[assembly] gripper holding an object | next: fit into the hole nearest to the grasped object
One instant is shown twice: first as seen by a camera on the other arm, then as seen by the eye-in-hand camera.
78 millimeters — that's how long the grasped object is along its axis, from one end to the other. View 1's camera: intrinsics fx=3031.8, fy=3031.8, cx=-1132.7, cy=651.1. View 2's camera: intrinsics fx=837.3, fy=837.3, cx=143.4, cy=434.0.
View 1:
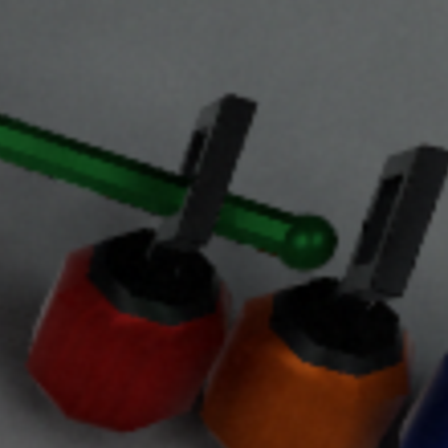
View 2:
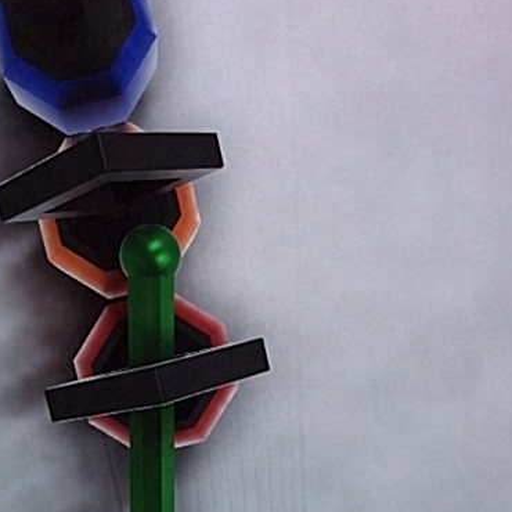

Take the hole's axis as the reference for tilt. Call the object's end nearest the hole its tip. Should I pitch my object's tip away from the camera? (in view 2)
Yes.
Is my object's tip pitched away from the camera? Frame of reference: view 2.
No.
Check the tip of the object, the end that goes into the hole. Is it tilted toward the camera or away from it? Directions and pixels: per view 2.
Toward the camera
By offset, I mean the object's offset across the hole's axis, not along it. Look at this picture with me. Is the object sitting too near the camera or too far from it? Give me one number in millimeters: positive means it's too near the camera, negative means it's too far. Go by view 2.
-2.8 mm
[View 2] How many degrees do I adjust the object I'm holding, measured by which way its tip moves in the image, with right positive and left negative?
-13°
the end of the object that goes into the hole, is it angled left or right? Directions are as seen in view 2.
right
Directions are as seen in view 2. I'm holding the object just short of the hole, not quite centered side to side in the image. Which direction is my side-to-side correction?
Leftward.
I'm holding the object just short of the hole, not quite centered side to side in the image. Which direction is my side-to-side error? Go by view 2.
Rightward.
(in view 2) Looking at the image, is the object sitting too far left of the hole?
No
